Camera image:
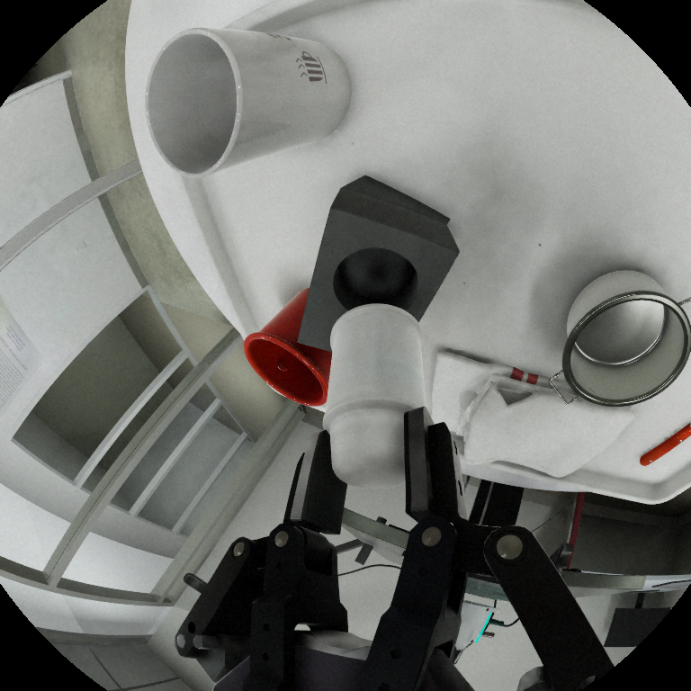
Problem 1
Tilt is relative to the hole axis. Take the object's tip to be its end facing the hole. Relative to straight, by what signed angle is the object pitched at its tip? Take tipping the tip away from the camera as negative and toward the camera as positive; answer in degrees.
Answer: -2.7°
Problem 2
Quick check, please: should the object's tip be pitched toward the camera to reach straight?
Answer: Yes
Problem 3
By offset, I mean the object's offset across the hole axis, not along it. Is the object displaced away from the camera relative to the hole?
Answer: Yes
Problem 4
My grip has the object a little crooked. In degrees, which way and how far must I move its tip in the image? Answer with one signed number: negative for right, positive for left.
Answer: -1.6°
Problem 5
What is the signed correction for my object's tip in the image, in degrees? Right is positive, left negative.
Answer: 1.6°
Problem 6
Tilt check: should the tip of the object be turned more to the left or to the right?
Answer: right
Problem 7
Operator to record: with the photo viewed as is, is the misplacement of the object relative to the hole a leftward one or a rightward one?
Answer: Rightward
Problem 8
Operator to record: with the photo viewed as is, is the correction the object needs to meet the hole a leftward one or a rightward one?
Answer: Leftward
